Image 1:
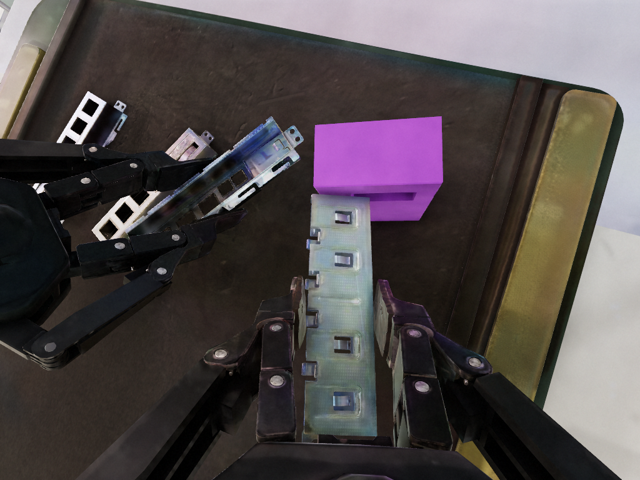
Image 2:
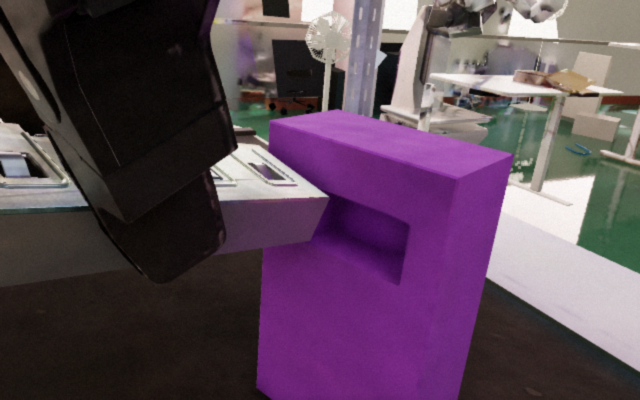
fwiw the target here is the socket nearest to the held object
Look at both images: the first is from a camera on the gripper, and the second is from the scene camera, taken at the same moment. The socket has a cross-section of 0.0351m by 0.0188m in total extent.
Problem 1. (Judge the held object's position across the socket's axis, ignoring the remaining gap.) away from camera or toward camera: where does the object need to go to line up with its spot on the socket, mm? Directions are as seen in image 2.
toward camera, 17.0 mm
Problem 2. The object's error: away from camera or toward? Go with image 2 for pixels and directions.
Away from the camera.
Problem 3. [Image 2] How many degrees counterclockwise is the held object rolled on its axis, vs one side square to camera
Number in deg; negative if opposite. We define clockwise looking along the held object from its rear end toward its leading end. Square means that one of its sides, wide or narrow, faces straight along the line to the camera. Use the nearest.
-32
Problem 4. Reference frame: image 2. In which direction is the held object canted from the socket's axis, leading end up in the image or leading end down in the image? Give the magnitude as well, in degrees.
9° down
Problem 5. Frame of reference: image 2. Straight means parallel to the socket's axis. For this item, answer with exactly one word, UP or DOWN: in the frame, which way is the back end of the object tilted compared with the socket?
UP
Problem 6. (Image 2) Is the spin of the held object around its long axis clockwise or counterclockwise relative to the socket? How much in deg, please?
14° clockwise
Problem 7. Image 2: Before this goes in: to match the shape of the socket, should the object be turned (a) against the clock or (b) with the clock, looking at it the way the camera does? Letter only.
a
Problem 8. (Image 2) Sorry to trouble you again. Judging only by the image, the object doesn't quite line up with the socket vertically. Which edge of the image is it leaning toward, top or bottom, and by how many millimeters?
Top, 17.7 mm
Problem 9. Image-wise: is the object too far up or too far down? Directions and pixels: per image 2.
Too far up
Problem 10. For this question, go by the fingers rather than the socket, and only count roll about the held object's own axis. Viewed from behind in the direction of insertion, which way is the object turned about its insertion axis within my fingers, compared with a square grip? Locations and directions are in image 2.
Clockwise
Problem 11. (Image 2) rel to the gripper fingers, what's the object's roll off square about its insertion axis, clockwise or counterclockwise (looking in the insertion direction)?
clockwise
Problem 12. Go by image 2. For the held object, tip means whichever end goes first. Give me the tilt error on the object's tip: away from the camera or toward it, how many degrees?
Away from the camera, 8°
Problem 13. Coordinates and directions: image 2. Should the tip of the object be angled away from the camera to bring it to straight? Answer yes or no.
no
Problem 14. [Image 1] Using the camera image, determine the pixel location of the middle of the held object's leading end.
(339, 199)
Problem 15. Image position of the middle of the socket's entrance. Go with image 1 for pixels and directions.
(382, 197)
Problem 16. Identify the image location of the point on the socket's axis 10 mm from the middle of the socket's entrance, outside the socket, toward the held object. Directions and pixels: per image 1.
(382, 214)
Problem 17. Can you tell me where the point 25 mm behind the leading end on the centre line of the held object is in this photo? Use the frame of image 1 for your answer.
(338, 241)
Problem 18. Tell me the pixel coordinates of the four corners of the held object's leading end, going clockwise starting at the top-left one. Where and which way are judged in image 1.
(311, 191), (370, 195), (364, 206), (310, 203)
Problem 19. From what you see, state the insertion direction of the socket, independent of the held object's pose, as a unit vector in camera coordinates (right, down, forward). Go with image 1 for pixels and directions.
[0.02, -0.99, 0.11]
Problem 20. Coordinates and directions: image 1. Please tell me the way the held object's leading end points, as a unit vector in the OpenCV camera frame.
[0.04, -0.95, 0.32]
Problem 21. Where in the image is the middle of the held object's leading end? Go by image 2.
(285, 191)
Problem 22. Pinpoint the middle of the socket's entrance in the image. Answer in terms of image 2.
(351, 232)
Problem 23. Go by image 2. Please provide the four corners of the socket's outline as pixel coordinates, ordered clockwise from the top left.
(306, 183), (410, 222), (399, 287), (302, 241)
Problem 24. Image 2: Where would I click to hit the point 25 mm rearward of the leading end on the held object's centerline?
(222, 193)
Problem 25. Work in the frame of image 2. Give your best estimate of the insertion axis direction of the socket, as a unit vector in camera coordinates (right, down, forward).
[0.65, -0.23, 0.72]
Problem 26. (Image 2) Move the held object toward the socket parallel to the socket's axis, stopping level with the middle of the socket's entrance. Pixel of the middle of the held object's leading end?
(290, 190)
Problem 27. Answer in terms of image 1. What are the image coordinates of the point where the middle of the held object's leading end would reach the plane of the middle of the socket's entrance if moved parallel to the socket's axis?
(339, 196)
